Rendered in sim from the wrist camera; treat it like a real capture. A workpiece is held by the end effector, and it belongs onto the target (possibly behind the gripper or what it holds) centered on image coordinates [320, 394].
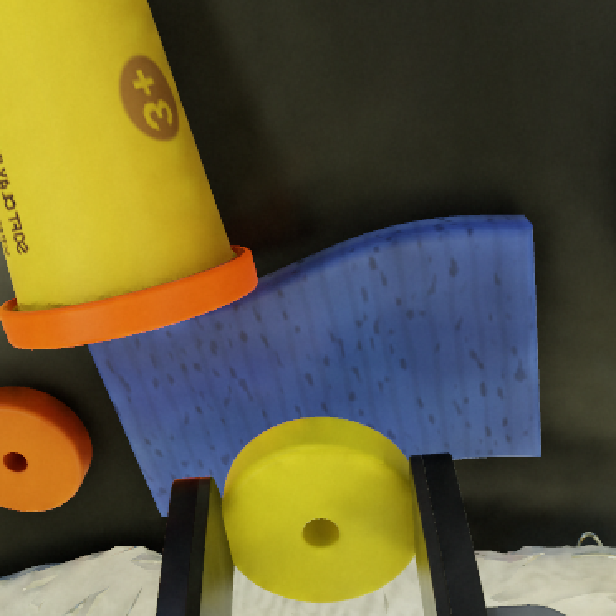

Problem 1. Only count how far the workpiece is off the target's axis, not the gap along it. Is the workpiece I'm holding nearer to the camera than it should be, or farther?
It's nearer than it should be.

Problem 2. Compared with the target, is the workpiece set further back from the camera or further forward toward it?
Further forward

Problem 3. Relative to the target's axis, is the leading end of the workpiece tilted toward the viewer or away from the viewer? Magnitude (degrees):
1 deg away

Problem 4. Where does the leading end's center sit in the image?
(320, 495)

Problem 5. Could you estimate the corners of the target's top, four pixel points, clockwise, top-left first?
(65, 326), (530, 206), (553, 456), (167, 531)

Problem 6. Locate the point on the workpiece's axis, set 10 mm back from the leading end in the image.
(321, 530)

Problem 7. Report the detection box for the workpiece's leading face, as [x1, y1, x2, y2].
[224, 413, 416, 565]

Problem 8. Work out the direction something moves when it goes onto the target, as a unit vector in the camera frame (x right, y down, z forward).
[0.03, -0.55, 0.84]

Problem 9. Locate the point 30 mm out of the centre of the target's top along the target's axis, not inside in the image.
(319, 466)

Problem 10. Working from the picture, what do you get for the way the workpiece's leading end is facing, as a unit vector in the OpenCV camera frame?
[0.02, -0.54, 0.84]

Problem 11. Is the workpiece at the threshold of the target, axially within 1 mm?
no

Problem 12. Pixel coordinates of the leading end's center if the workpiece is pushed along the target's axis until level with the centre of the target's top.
(321, 378)
